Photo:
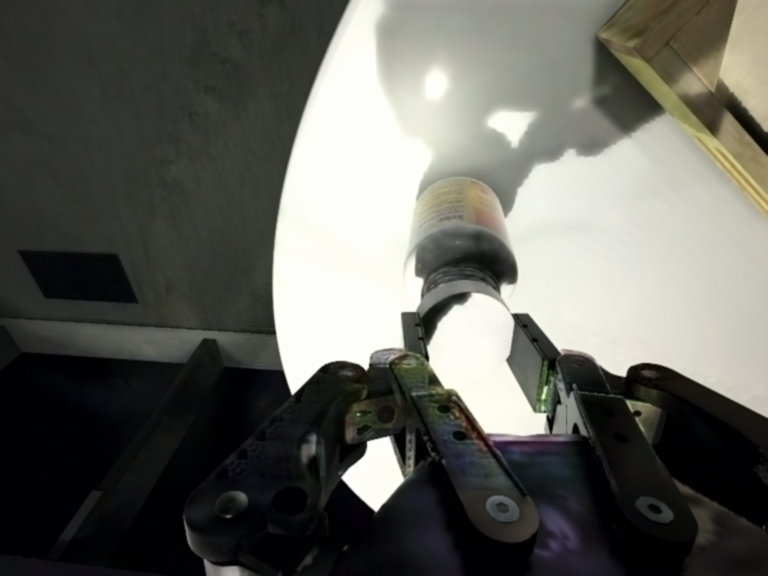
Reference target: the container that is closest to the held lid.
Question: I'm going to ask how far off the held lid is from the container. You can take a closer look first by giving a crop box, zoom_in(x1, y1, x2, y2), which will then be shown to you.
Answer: zoom_in(400, 230, 560, 390)
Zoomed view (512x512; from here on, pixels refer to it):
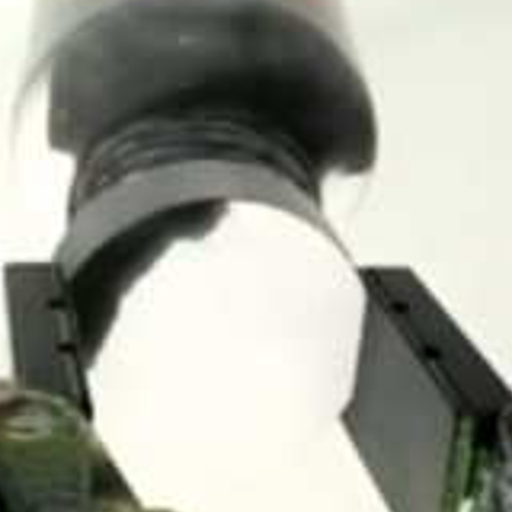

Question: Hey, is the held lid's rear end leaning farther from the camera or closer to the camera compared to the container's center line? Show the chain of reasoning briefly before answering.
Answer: If it were straight, the held lid would be seen about 41° from end-on
It's seen about 30° from end-on
Its rear end leans 41 - 30 = 11° closer to the camera, so its leading end points farther from the camera
Answer: closer

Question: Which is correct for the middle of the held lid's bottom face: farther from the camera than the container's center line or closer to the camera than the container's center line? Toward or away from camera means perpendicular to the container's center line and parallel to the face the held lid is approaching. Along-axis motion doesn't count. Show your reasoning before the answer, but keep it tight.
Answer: Leading end at [194, 303], container at [194, 263]
Gap along the axis ≈ 14.2 mm
Pushed straight on, it lands at [191, 236]
Its miss has a component of 27.2 px closer to the camera
Scale that way ≈ 5.65 px/mm
Offset = 27.2 / 5.65 = 4.8 mm
Answer: closer

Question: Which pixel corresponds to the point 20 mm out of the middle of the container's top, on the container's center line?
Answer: [198, 361]

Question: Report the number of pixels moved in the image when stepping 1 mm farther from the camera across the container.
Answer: 5.6

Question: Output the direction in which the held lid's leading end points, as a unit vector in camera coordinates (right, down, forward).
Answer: [-0.01, -0.39, 0.92]

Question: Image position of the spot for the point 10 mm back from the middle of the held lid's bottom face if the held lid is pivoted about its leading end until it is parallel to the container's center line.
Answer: [196, 356]

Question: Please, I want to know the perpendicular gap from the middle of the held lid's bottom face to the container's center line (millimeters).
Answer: 4.8 mm
